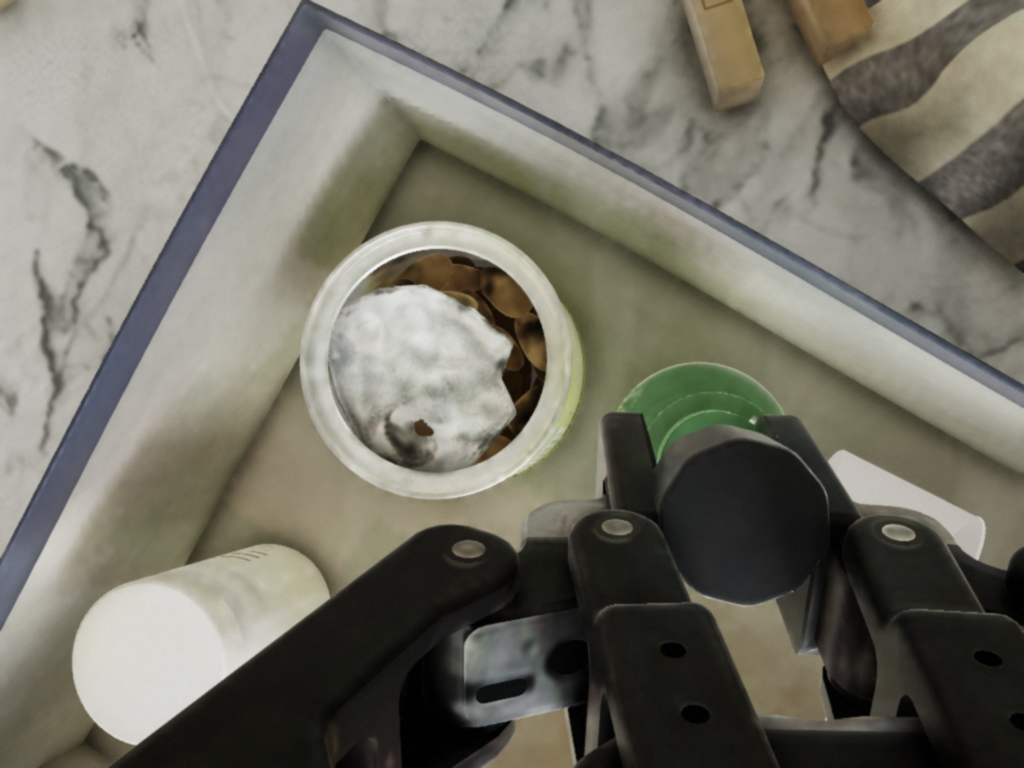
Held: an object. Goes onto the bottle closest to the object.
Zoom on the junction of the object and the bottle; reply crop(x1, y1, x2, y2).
crop(550, 350, 840, 640)
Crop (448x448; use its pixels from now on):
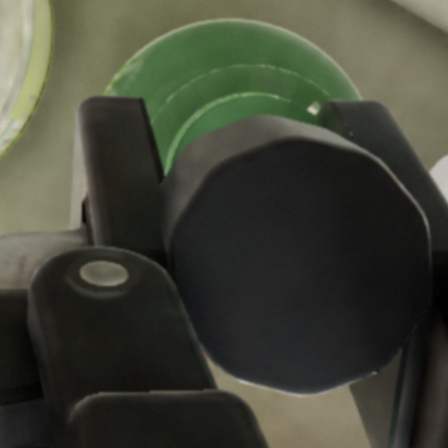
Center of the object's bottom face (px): x=267, y=233
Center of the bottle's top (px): x=257, y=183
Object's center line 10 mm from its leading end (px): x=288, y=258
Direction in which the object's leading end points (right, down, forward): [0.02, -0.10, 0.99]
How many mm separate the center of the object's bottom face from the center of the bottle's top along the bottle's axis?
Can't tell exactly when looking along the axis: about 26 to 44 mm. A side view would help.
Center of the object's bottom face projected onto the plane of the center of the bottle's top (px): x=251, y=213
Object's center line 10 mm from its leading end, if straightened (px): x=273, y=241
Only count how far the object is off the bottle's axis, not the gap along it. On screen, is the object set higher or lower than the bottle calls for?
lower
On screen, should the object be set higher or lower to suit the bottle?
higher
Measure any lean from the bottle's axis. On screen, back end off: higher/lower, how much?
Lower, 8°
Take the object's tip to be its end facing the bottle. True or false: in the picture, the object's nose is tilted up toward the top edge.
True
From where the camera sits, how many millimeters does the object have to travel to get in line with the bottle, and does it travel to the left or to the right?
0.7 mm, to the right
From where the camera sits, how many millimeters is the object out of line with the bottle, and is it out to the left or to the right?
0.7 mm, to the left
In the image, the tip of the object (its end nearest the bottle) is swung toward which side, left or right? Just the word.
left
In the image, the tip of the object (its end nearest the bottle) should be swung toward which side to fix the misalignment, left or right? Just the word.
right
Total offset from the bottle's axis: 3.5 mm
